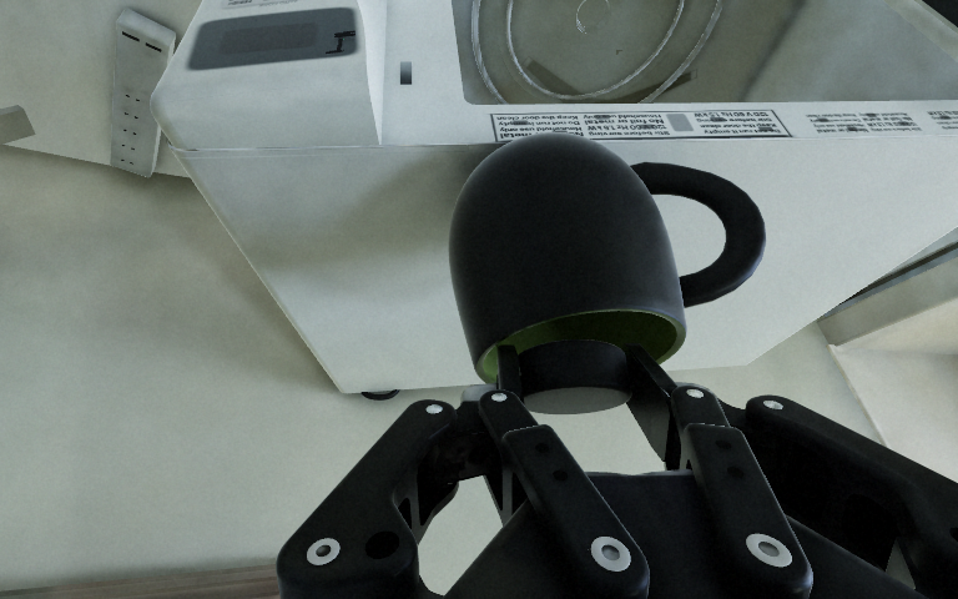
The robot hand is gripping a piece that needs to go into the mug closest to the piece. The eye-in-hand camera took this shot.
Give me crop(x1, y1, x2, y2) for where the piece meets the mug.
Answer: crop(340, 100, 730, 490)
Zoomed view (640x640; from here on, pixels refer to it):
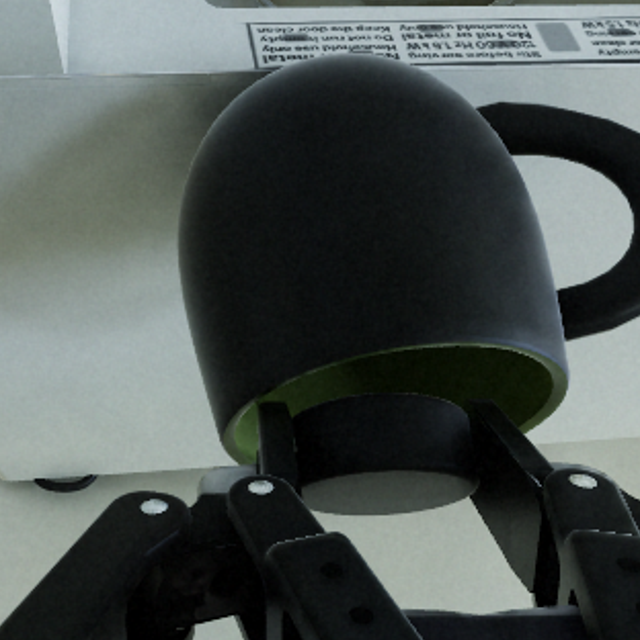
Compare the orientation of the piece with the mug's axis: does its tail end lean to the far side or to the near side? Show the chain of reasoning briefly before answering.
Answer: If it were straight, the piece would be seen about 69° from end-on
It's seen about 70° from end-on
Its tail end leans 70 - 69 = 1° to the far side, so its leading end points to the near side
So: Far side
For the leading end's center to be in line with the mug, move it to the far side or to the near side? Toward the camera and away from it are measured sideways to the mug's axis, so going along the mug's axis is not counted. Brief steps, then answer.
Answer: Leading end at (373, 424), mug at (389, 425)
Gap along the axis ≈ 5.9 mm
Pushed straight in, it lands at (368, 402)
Its miss has a component of 26.9 px to the near side
Scale that way ≈ 1.51 px/mm
Offset = 26.9 / 1.51 = 17.8 mm
So: Far side
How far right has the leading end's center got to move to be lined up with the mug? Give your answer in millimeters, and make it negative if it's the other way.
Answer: 3.8
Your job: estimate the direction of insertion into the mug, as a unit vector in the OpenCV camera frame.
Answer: [-0.09, -0.85, 0.52]
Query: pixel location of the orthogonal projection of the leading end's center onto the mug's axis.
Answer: (394, 446)
